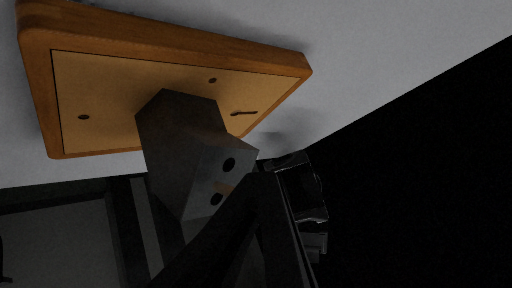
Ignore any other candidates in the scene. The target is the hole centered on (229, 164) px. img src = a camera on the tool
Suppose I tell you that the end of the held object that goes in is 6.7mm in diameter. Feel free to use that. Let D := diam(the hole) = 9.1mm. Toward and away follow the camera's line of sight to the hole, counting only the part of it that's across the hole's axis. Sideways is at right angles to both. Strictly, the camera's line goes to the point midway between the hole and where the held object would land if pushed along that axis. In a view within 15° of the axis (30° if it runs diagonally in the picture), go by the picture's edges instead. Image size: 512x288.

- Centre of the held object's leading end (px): [215, 185]
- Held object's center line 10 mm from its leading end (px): [229, 191]
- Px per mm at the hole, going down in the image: 1.8
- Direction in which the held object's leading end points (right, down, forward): [-0.77, -0.18, 0.61]
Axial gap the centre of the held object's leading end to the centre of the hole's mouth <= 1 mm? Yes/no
No
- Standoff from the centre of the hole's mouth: 0.0062 m
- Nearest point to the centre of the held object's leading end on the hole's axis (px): [236, 169]
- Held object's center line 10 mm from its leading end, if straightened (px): [228, 195]
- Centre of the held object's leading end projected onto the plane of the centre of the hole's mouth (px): [208, 180]
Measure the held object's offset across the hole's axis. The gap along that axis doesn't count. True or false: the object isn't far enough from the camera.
True
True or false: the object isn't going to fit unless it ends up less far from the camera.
False
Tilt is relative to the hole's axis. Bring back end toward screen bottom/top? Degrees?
Toward screen bottom, 11°
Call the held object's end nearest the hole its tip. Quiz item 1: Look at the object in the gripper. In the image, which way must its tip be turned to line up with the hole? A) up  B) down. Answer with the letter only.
A
